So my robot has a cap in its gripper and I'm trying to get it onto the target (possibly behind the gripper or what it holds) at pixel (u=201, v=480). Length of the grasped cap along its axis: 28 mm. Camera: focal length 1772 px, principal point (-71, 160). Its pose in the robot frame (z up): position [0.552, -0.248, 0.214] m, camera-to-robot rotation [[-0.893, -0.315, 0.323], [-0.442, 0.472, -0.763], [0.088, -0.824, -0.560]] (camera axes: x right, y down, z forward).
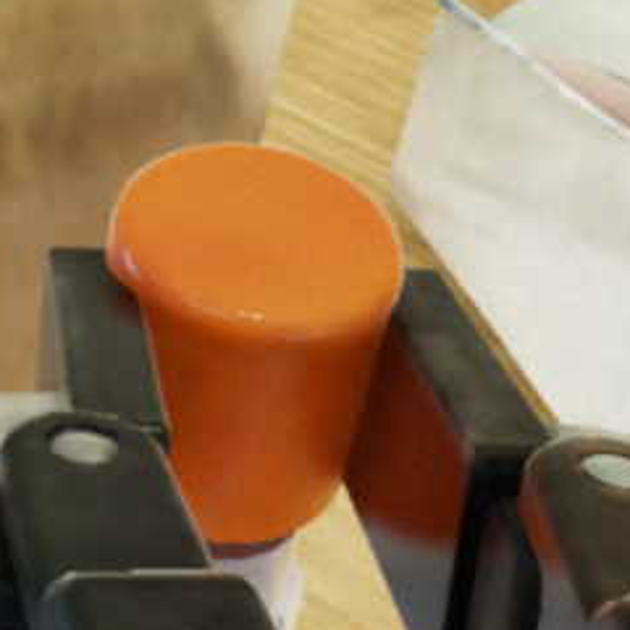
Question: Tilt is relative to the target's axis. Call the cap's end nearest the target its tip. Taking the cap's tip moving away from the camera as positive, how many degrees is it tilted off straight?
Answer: 5.7°
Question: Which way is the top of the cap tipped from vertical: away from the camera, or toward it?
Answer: toward
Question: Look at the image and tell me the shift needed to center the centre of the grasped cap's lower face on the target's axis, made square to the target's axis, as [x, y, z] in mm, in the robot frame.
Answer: [-0.1, -0.1, 0.0]
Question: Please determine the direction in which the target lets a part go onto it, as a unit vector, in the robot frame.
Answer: [0.00, 0.00, -1.00]
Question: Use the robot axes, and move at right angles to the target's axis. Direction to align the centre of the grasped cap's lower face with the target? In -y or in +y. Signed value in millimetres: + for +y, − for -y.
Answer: 0
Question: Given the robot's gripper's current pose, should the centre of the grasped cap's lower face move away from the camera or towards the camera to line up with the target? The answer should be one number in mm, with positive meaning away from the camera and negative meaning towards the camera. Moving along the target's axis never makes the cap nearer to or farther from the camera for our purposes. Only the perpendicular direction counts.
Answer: 0
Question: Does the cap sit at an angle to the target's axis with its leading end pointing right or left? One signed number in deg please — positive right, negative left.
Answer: 0.0
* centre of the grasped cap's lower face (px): (210, 437)
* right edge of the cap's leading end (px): (344, 472)
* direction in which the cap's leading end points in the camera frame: [-0.06, 0.77, 0.64]
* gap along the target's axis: 6 mm
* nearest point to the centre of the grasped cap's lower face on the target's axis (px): (211, 437)
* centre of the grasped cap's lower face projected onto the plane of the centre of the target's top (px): (200, 480)
